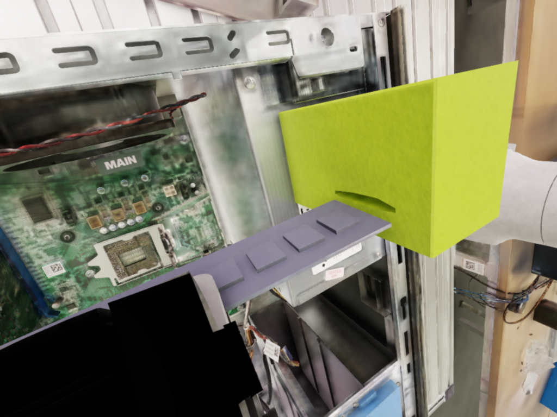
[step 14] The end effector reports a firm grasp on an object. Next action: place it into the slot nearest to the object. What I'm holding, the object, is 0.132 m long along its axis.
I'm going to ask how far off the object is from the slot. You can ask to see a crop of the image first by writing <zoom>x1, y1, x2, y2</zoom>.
<zoom>180, 90, 470, 380</zoom>
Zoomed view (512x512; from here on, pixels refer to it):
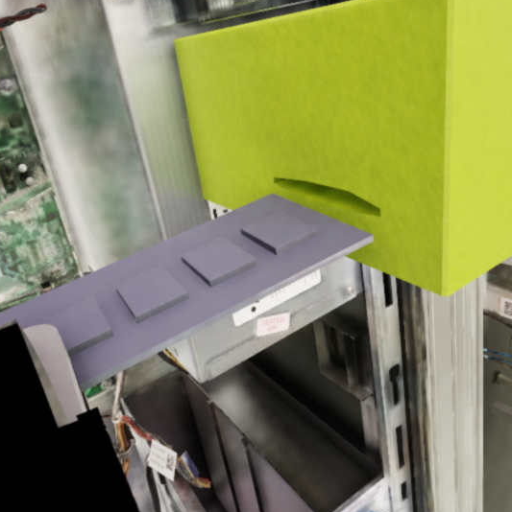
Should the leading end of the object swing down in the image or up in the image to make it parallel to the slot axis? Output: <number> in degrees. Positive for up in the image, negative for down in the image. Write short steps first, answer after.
Leading end at (315, 213)
30 mm back along its center line: (186, 273)
If it were straight, that would be at (189, 270)
The difference has a component of 2.3 px down in the image
At about 5.58 px/mm, that's 2.3 / 5.58 = 0.4 mm
Its tail end leans asin(0.4 / 30) = 1° that way, so its leading end points up in the image
So: -1
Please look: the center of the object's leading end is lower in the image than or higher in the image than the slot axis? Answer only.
lower
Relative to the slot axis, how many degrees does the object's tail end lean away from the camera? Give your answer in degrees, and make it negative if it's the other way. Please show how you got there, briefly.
If it were straight, the object would be seen about 52° from end-on
It's seen about 57° from end-on
Its tail end leans 57 - 52 = 5° away from the camera, so its leading end points towards the camera
So: +5
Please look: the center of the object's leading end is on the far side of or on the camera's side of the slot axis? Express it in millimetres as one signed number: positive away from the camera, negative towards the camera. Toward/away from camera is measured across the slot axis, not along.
-3.1
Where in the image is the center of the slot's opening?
(319, 193)
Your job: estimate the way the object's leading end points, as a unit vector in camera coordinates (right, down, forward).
[0.89, -0.37, 0.28]
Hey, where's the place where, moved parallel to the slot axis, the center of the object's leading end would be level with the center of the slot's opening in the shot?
(336, 204)
